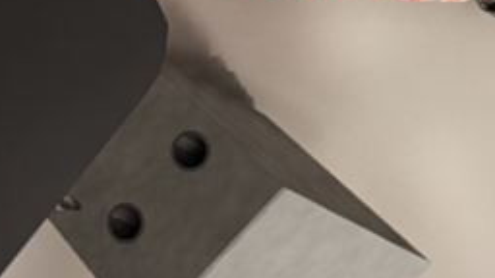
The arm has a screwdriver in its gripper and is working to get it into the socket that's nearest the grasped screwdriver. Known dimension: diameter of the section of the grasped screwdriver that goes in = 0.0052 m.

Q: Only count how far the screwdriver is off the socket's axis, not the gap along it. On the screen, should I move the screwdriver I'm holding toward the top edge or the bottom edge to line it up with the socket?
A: top

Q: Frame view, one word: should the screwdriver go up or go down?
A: up
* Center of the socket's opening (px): [125, 223]
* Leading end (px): [78, 206]
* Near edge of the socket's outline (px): [139, 229]
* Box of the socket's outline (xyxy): [110, 206, 140, 240]
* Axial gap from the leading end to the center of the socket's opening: 0.0129 m
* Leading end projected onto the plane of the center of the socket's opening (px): [123, 227]
